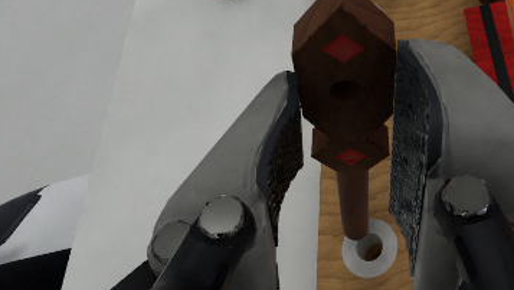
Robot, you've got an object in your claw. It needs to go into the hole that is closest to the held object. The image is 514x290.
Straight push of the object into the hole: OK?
Not yet. Swing the object's back end 15° left, pivoting on its leading end. Shift the object 4.8 mm right and 6.2 mm toward the bottom of the picture. Then push it straight in.
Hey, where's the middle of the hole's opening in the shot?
(369, 247)
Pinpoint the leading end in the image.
(355, 230)
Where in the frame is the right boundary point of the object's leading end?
(367, 230)
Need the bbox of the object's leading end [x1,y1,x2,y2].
[344, 219, 367, 241]
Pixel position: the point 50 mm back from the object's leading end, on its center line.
(352, 176)
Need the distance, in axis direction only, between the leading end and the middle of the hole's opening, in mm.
3.4 mm
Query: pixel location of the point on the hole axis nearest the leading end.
(367, 244)
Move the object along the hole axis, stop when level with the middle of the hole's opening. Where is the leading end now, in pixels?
(358, 233)
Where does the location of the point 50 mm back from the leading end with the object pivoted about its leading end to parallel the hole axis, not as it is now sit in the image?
(315, 179)
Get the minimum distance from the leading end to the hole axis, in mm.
7.8 mm
